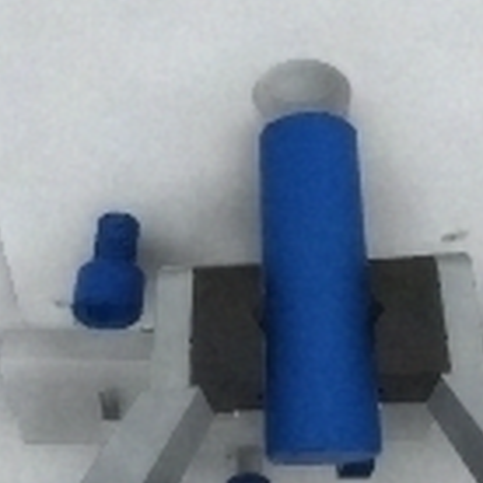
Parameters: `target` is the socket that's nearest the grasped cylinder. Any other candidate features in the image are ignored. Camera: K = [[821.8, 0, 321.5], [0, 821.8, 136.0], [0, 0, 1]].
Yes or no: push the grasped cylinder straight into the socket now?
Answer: No. Tilt the grasped cylinder's back end 15° toward the viewer, pivoting on its leading end. Shift the grasped cylinder 1 mm to the left and 1 mm away from the viewer. Then push it straight in.
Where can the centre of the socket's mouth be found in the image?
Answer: [302, 97]
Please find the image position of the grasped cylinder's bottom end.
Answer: [307, 134]
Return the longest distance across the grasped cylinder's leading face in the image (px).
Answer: 98
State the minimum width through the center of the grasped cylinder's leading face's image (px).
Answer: 46
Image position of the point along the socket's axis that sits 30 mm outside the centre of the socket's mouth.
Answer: [310, 241]
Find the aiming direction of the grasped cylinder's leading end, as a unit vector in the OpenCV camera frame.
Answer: [-0.05, -0.88, 0.47]
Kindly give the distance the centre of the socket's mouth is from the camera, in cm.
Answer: 14.0 cm
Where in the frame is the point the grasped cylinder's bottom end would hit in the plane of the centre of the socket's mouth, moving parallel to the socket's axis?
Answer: [305, 93]
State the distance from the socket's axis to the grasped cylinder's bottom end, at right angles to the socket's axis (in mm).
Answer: 1
